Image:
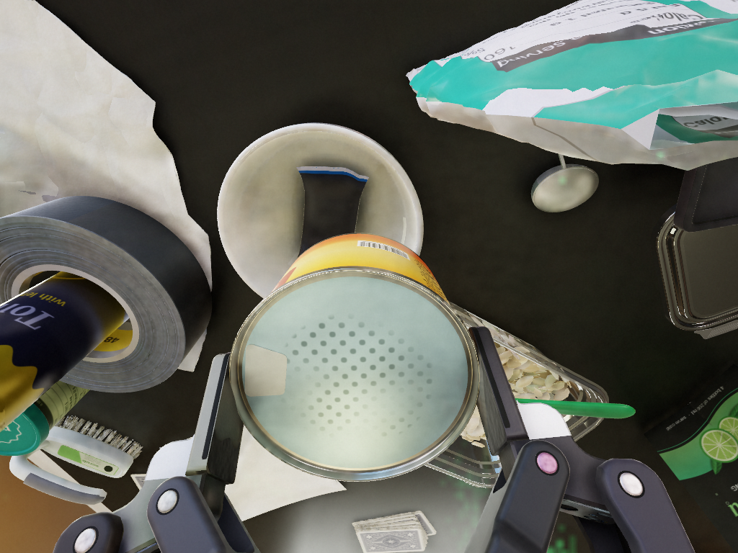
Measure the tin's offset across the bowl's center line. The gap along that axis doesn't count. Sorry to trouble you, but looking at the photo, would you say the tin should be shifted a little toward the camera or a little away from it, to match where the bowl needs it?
toward
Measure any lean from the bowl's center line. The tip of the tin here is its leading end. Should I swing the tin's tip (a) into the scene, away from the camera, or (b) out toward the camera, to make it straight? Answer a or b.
b
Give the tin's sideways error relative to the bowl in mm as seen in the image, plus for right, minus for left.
+29.9 mm
